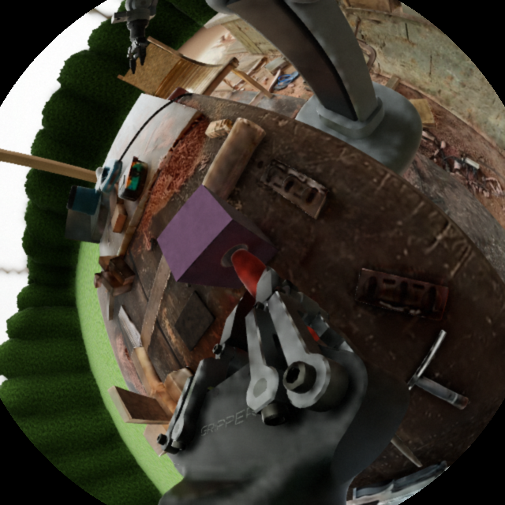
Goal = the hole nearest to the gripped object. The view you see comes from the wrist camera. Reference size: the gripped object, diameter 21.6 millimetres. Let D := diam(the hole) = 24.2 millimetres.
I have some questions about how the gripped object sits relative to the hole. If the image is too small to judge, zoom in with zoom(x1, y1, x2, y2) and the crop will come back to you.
zoom(190, 220, 290, 320)
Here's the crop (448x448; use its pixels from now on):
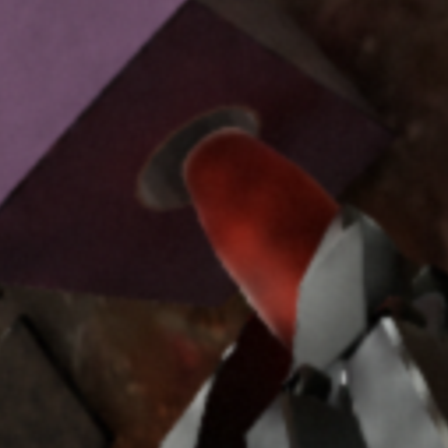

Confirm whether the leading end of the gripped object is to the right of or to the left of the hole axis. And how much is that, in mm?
right, 2.5 mm

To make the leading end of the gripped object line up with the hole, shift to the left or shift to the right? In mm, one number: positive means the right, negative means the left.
-2.5

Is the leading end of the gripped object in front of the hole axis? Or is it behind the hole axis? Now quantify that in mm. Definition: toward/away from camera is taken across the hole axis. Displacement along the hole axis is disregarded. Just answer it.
behind, 1.4 mm

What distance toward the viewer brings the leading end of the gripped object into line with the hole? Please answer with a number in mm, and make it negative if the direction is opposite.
1.4
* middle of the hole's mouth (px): [200, 159]
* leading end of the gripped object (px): [215, 156]
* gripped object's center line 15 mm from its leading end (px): [262, 214]
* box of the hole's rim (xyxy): [140, 108, 257, 207]
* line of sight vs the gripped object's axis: 58.2°
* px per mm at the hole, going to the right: 5.6
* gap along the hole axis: 0.5 mm
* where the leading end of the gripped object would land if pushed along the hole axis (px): [213, 154]
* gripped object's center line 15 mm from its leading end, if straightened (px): [262, 216]
